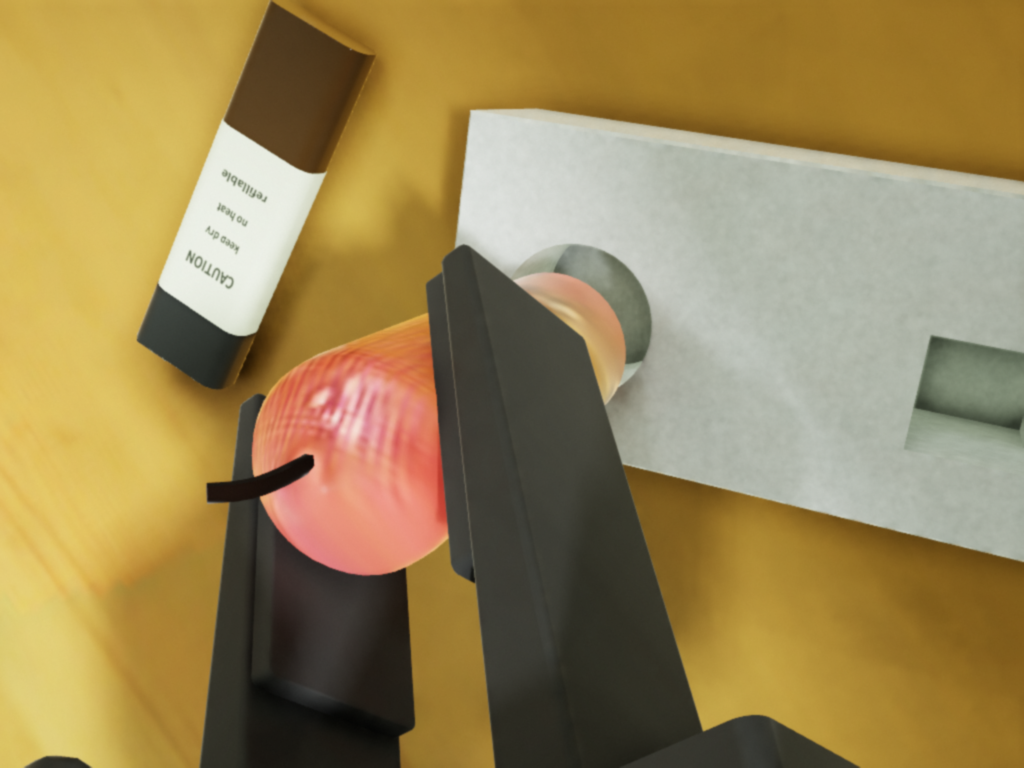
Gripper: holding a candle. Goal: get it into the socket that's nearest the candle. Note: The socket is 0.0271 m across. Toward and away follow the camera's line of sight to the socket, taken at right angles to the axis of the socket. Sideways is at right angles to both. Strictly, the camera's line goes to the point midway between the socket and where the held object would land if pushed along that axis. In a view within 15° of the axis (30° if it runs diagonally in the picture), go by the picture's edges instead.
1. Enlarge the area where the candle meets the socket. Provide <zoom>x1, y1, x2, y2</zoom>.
<zoom>210, 90, 780, 660</zoom>
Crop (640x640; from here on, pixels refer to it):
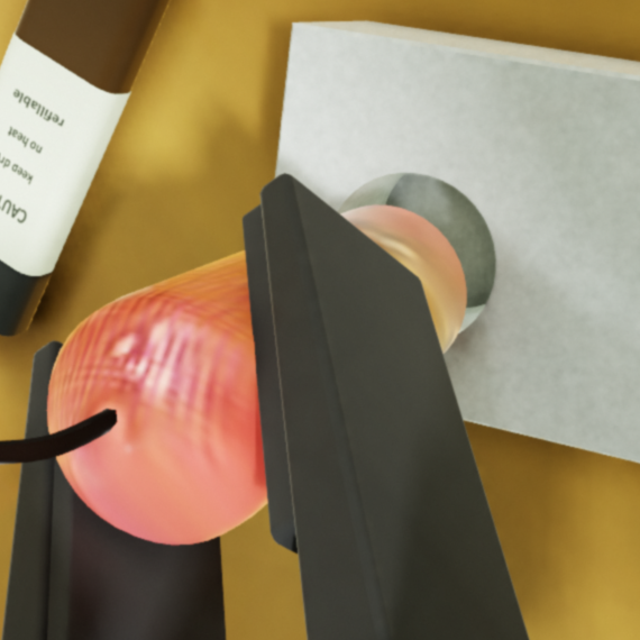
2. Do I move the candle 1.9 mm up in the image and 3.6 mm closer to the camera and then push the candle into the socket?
Yes. It's already straight, so go ahead.
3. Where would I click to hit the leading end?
(384, 290)
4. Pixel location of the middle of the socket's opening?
(409, 260)
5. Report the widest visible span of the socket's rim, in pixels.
177
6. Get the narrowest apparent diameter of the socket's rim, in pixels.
165
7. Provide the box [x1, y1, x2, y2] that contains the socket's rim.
[326, 173, 495, 345]
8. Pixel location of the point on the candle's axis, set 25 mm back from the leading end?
(322, 325)
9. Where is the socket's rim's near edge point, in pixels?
(482, 215)
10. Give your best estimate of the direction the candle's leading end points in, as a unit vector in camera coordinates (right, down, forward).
[0.36, -0.21, 0.91]
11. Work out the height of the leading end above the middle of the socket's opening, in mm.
6.1
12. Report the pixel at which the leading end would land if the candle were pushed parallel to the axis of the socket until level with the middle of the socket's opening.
(396, 282)
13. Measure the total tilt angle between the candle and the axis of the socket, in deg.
1
